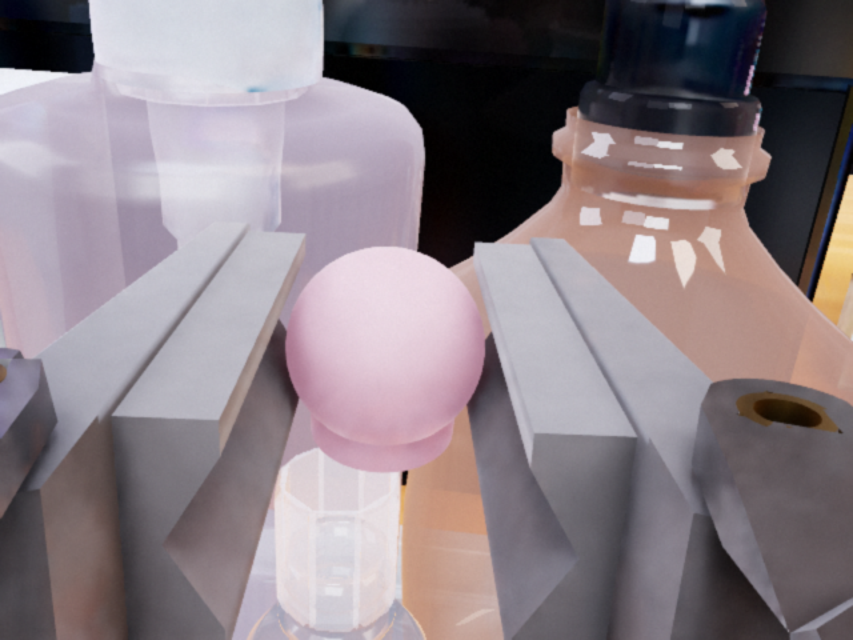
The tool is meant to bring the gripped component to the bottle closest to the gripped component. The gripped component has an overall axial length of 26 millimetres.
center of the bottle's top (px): [339, 477]
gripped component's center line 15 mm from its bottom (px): [386, 332]
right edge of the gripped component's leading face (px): [452, 428]
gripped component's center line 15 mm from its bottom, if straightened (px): [386, 327]
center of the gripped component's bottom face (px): [382, 426]
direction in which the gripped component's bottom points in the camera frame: [-0.06, 0.86, 0.51]
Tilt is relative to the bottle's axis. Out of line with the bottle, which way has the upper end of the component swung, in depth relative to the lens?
Toward the lens
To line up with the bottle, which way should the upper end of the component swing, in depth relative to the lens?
Away from the lens
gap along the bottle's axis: 10.7 mm
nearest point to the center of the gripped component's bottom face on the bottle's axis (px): [340, 414]
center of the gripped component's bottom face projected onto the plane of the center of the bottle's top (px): [379, 490]
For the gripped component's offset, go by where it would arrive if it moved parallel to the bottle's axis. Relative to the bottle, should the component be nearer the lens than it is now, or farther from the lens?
Farther
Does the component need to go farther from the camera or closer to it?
Farther from the camera, by 2.9 mm.
